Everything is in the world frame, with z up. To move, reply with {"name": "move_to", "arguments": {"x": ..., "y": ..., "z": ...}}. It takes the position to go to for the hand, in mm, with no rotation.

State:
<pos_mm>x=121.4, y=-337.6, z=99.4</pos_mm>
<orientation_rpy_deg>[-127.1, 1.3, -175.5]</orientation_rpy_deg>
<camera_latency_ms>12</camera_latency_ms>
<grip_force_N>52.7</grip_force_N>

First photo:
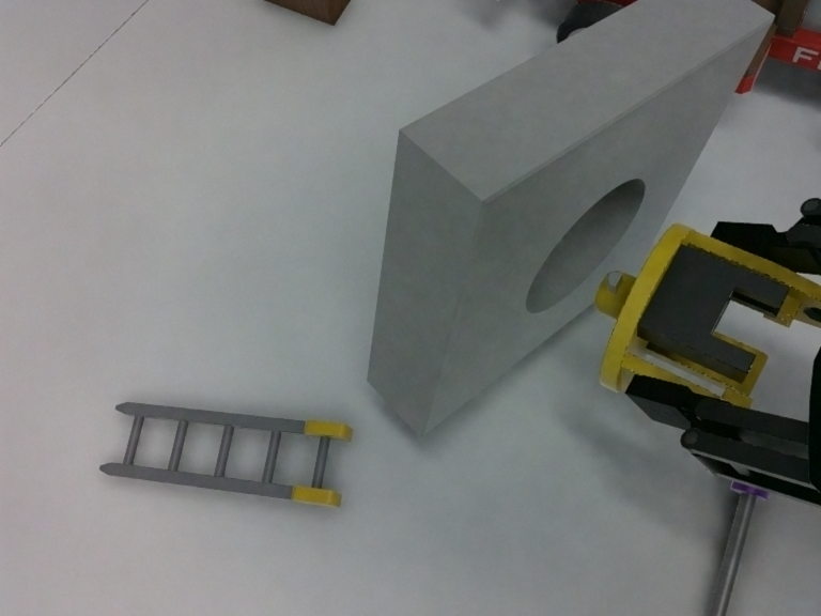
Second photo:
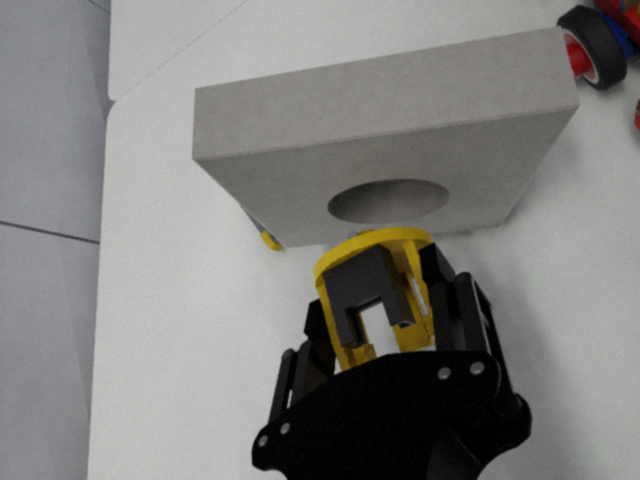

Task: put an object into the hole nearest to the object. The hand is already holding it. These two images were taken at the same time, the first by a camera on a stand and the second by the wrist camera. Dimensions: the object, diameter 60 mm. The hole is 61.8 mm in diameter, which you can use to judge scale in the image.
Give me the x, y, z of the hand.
x=121.4, y=-337.6, z=99.4
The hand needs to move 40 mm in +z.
{"name": "move_to", "arguments": {"x": 121.4, "y": -337.6, "z": 139.4}}
